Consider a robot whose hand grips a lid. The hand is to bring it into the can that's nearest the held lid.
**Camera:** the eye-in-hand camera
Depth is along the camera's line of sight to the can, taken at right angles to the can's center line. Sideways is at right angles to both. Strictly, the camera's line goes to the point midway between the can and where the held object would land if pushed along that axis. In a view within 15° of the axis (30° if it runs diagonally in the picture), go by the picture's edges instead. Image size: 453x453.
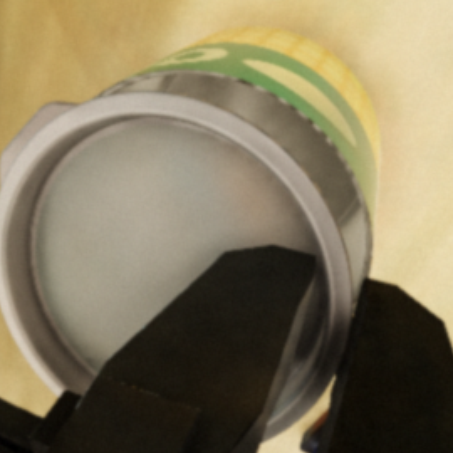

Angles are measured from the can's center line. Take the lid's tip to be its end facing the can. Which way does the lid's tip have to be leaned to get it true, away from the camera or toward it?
Toward

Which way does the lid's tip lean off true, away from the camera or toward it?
Away

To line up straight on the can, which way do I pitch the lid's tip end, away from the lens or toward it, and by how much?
Toward the lens, 9.6°

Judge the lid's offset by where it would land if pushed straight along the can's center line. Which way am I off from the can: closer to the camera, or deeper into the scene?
Deeper into the scene.

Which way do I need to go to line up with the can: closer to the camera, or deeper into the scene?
Closer to the camera.

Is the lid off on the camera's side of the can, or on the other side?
the other side
